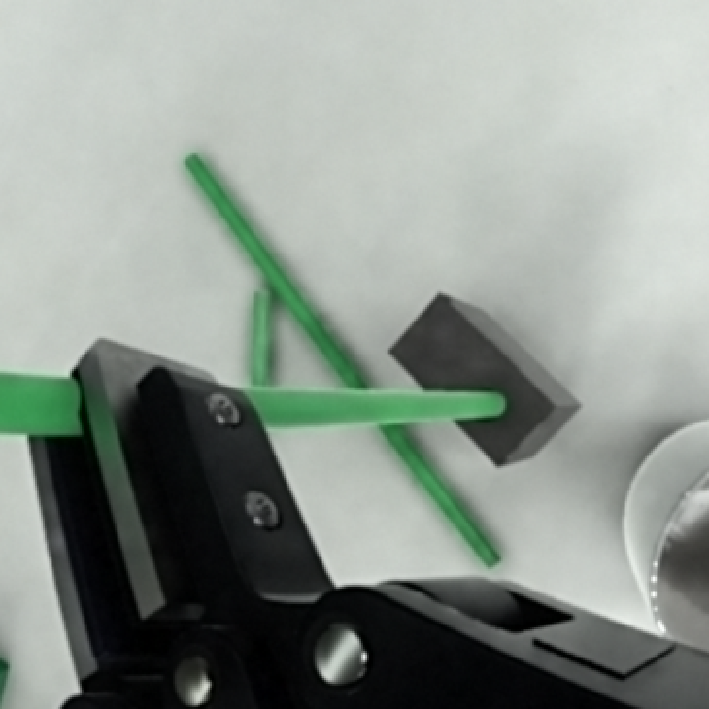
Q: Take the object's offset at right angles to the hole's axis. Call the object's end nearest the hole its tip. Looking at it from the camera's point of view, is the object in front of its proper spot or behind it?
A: front
